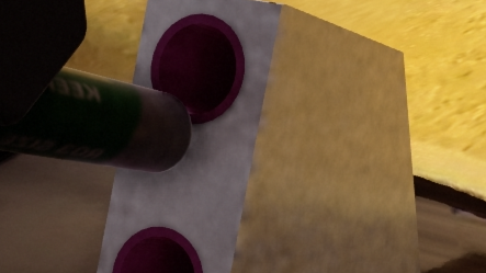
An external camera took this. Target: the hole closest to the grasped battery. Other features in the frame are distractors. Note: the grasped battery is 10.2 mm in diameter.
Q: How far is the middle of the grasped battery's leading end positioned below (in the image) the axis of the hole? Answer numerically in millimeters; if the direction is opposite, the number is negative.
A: 9.1
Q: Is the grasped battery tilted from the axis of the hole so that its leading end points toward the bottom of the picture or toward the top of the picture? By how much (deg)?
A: Down, 1 degree
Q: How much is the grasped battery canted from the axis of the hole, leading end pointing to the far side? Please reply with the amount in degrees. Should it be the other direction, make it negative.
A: 0
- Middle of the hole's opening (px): (196, 68)
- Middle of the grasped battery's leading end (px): (160, 133)
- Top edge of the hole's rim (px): (206, 23)
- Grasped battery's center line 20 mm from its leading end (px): (46, 110)
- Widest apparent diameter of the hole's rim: 91 px
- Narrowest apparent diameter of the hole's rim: 76 px
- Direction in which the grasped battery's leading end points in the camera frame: [0.33, 0.04, 0.94]
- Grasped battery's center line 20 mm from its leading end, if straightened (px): (46, 113)
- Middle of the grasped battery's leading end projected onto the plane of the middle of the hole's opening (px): (185, 137)
